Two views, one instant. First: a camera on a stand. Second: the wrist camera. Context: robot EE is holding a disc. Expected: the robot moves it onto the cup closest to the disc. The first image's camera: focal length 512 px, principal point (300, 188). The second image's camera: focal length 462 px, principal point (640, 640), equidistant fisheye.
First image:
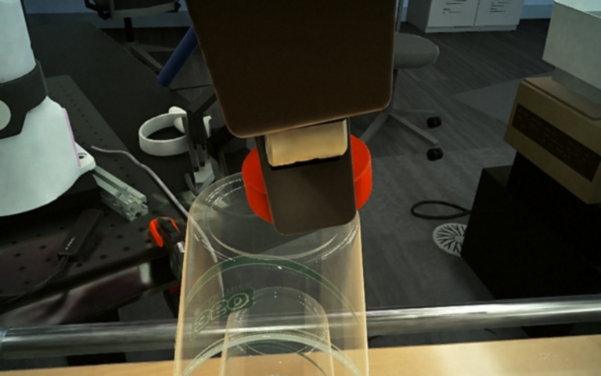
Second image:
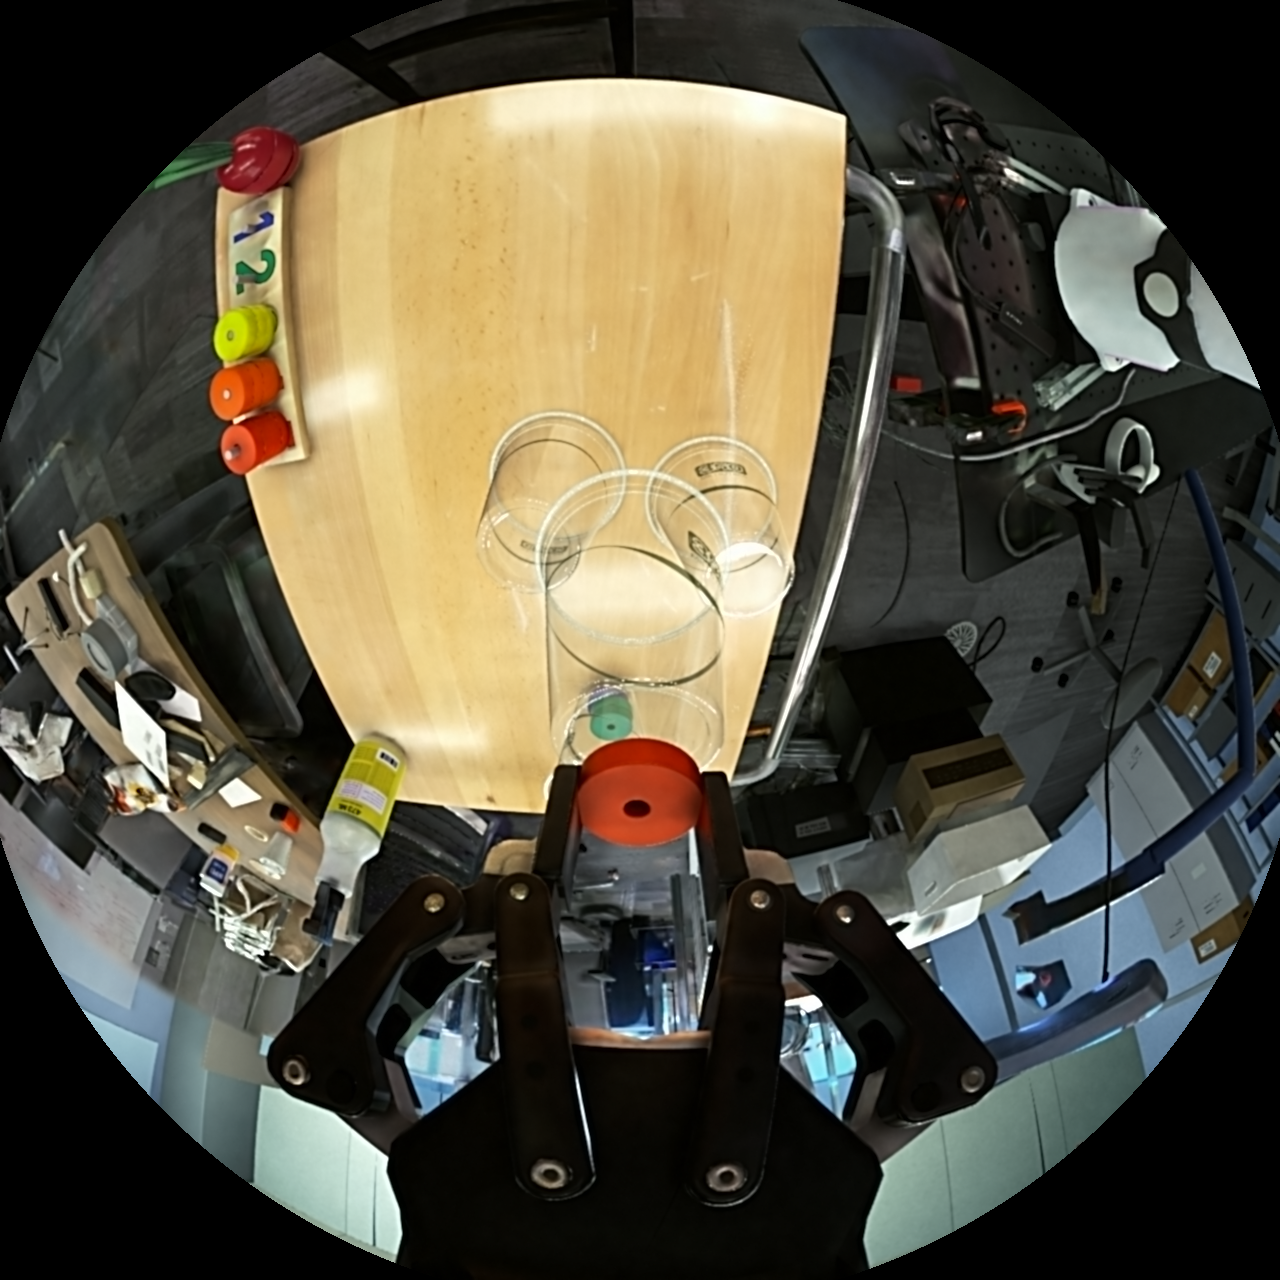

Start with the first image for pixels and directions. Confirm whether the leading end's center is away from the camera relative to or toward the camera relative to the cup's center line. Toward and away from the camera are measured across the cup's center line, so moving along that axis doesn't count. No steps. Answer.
away

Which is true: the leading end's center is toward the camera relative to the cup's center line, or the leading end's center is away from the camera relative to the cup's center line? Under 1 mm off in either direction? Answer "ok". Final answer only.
away

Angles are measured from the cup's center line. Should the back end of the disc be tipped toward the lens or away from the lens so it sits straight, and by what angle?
Away from the lens, 3°

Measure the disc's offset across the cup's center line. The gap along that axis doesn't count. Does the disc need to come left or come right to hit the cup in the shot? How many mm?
Left, 10 mm

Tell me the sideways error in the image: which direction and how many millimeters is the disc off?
Right, 10 mm

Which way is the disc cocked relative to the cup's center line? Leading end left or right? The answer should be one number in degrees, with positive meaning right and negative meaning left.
9

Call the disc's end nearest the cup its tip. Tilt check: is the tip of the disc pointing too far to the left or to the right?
right
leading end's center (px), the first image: (309, 188)
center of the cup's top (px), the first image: (274, 216)
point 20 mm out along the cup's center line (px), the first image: (275, 159)
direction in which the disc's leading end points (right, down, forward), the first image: [0.12, 0.81, 0.57]
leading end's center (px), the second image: (639, 783)
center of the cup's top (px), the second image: (638, 736)
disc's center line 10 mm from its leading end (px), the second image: (639, 808)
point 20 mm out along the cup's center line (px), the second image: (640, 793)
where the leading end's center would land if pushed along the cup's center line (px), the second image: (638, 757)
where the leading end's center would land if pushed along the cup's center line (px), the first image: (307, 215)
